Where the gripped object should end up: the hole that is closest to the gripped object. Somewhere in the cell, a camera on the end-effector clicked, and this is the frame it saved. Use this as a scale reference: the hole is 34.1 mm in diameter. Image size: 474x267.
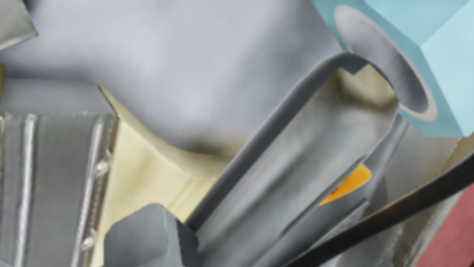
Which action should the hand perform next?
Swing the gripped object's back end 4.5 degrees toward the top of the picture and 4.1 degrees to the far side, pivoting on its leading end. Shift the gripped object 3.7 mm to the near side. Then slide it straight in.
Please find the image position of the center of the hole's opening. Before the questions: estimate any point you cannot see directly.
x=383, y=66
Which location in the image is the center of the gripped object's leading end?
x=377, y=71
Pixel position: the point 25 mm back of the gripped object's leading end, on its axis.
x=317, y=136
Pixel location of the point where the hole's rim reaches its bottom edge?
x=424, y=113
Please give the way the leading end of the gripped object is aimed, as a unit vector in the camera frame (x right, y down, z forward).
[0.68, -0.73, 0.02]
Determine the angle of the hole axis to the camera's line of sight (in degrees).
74.2 degrees
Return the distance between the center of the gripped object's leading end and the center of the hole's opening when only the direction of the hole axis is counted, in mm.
1.2 mm
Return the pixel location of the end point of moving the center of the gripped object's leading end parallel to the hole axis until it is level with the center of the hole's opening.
x=380, y=68
